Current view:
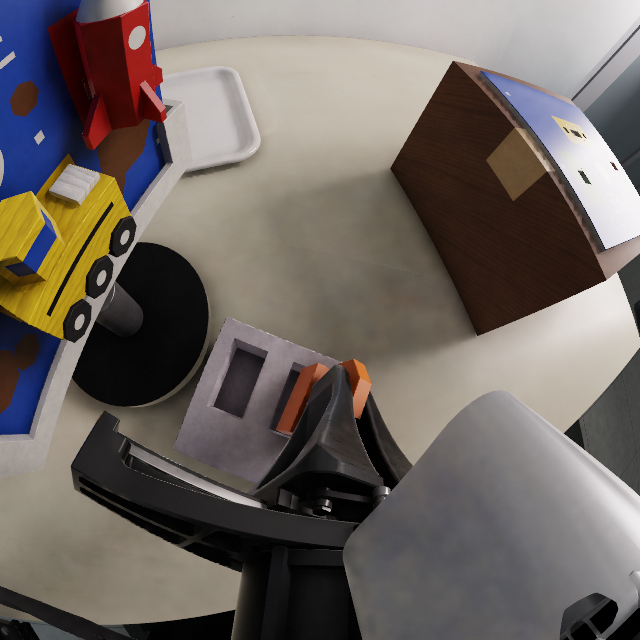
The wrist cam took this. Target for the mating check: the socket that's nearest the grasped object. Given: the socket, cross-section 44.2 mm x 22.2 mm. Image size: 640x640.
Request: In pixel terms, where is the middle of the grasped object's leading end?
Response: [302, 404]

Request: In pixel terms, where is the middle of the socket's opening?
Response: [298, 402]

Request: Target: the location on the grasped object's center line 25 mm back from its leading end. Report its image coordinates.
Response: [322, 402]

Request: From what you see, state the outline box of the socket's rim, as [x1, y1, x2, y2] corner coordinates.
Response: [267, 361, 327, 443]

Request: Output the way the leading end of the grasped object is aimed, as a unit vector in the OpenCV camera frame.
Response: [-0.46, 0.28, 0.85]

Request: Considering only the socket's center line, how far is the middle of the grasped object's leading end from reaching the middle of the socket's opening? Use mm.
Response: Can't tell exactly from nearly end-on: roughly 0 to 14 mm. A side view would settle it.

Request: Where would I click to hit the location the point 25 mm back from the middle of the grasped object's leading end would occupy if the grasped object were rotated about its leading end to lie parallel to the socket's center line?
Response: [309, 404]

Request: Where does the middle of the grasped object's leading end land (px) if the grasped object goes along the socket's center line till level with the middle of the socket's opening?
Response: [301, 405]

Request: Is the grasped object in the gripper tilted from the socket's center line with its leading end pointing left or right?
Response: left

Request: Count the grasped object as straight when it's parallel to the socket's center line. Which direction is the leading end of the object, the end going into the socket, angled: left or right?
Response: left

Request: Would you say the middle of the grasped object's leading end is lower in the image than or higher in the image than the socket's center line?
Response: lower

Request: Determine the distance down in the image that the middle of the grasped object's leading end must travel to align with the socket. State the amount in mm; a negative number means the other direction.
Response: -2

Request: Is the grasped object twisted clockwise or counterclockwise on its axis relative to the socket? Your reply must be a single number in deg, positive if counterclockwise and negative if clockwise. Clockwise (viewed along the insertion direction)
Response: -5

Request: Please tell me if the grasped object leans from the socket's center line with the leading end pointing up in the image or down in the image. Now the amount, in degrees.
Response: 2 degrees down
